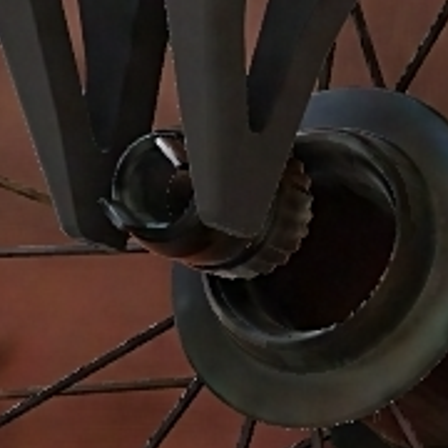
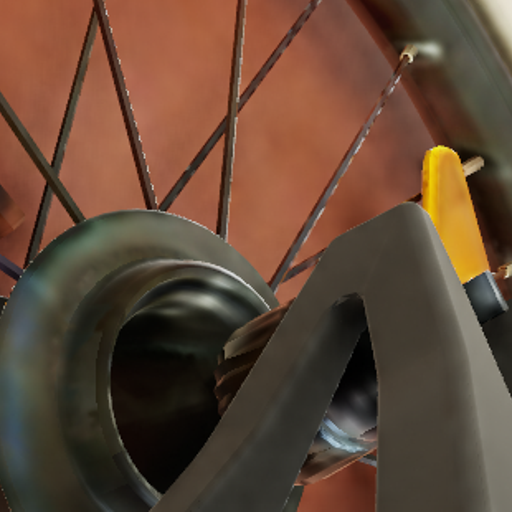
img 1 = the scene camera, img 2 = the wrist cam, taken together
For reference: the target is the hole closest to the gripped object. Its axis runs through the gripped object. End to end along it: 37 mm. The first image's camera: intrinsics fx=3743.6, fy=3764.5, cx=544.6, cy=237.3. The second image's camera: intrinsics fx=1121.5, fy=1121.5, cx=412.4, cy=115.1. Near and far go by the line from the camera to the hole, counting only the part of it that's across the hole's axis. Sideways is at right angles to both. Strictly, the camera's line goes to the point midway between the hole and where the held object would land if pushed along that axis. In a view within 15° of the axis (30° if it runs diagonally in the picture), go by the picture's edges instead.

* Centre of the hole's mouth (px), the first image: [302, 236]
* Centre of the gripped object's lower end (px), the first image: [254, 207]
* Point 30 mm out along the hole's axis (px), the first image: [212, 172]
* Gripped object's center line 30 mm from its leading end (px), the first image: [162, 187]
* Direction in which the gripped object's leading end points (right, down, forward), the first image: [0.41, 0.09, 0.91]
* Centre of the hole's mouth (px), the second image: [210, 388]
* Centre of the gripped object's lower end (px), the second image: [267, 409]
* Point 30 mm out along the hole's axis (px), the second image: [364, 343]
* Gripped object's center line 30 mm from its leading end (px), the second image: [434, 317]
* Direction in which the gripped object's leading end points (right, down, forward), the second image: [-0.78, 0.50, 0.38]
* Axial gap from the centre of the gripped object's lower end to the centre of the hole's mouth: 8.0 mm
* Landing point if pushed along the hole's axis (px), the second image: [229, 420]
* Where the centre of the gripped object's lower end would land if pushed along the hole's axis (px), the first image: [277, 223]

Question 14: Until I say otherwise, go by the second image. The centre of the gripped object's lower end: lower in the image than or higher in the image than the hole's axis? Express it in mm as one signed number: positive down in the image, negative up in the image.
5.0

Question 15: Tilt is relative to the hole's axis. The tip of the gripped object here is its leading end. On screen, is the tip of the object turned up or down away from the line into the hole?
down

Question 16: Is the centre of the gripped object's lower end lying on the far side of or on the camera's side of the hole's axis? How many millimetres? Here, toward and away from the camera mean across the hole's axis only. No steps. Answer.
Far side, 2.0 mm

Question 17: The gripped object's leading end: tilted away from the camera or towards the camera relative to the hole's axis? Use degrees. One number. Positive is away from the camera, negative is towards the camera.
-9
